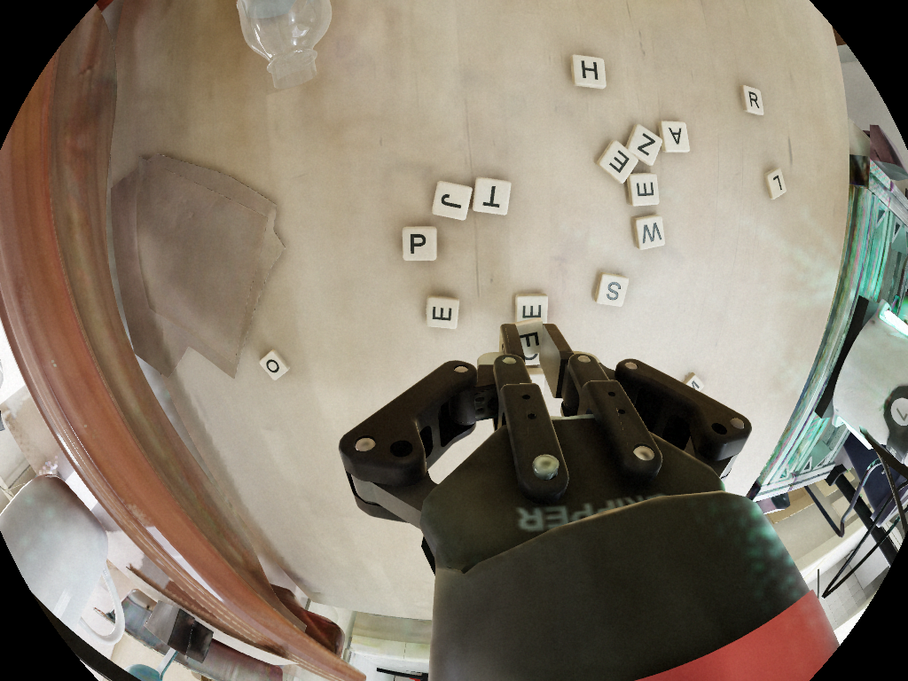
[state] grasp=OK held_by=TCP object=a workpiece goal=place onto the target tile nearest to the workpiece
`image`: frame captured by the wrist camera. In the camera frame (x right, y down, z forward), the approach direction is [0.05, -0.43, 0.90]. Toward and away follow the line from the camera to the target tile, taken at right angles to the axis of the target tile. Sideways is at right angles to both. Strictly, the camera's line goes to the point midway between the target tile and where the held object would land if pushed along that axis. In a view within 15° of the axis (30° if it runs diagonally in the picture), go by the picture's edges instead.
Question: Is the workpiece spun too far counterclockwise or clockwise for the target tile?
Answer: Counterclockwise
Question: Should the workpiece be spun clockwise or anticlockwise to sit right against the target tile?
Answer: clockwise
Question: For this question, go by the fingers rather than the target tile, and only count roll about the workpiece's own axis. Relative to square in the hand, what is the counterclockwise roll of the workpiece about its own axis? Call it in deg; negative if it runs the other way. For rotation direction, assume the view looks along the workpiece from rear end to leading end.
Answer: +14
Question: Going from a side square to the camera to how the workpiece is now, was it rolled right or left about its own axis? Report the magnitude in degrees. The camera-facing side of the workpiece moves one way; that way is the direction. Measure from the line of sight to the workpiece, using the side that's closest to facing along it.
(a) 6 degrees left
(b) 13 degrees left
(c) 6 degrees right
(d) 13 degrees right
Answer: c
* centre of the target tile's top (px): (532, 311)
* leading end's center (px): (525, 336)
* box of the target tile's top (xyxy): [516, 295, 548, 326]
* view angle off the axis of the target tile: 23 degrees
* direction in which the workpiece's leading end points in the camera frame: [0.03, -0.51, 0.86]
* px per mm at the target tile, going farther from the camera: 1.6
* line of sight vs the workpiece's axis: 32 degrees
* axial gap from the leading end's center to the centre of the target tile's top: 29 mm
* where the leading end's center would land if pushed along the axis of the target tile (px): (518, 315)
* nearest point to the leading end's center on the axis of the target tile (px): (541, 331)
